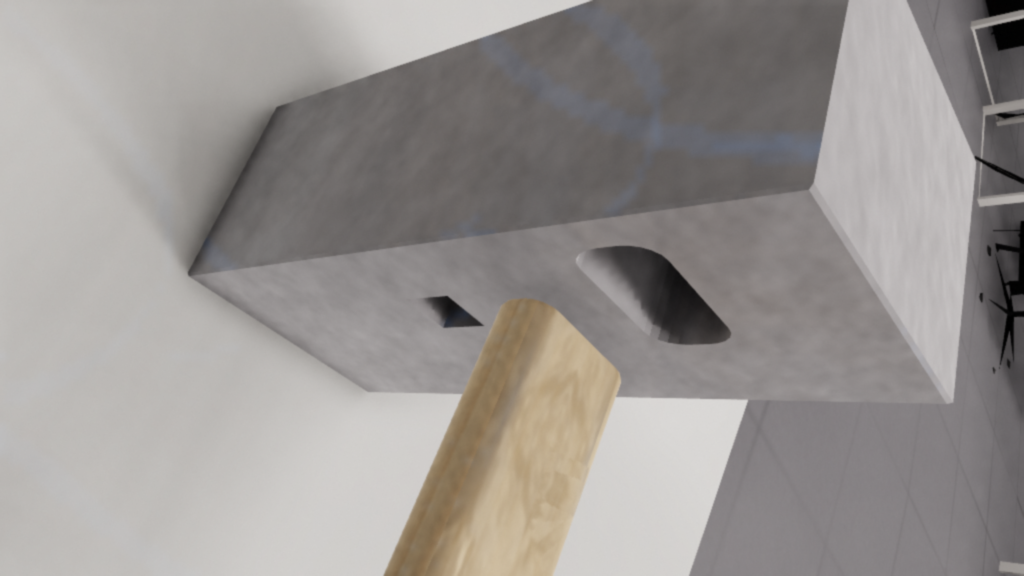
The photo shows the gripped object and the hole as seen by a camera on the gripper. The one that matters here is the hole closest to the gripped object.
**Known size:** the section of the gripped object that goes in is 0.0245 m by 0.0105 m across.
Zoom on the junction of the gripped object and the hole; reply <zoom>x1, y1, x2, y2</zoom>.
<zoom>330, 46, 860, 576</zoom>
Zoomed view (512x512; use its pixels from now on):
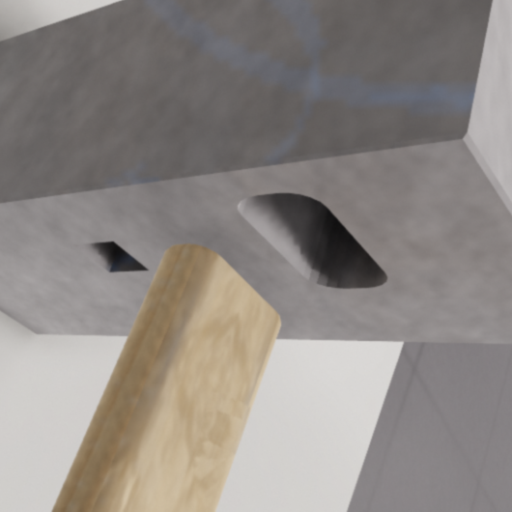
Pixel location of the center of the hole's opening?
(314, 244)
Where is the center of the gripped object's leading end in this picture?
(226, 283)
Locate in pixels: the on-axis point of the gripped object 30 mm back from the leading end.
(157, 460)
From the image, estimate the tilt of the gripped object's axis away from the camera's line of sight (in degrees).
66°
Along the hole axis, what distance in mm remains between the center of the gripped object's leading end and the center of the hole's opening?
10.5 mm
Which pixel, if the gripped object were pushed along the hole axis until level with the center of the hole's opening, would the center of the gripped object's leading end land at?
(244, 227)
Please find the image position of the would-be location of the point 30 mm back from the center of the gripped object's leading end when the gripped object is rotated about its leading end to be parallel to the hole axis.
(170, 466)
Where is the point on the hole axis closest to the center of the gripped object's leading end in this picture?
(298, 301)
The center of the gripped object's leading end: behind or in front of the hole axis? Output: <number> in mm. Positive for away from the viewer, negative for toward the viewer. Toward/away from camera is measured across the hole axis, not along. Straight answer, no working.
1.1
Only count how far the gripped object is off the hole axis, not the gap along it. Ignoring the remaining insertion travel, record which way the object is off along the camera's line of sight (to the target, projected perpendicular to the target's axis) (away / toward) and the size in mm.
Away, 1.1 mm
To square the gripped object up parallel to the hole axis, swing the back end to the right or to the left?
right
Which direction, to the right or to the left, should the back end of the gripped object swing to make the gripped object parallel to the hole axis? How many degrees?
right, 4°
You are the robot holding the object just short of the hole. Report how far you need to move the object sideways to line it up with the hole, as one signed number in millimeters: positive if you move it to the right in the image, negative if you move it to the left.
+11.6 mm
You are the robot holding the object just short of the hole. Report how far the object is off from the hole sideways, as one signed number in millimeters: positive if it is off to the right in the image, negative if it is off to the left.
-11.6 mm
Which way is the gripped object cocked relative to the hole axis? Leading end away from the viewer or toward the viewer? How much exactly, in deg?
away, 1°
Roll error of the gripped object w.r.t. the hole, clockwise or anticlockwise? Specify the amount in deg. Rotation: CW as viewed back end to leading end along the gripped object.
anticlockwise, 1°
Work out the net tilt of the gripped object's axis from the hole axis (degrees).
4°
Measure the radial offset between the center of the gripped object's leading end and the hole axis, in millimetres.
11.7 mm
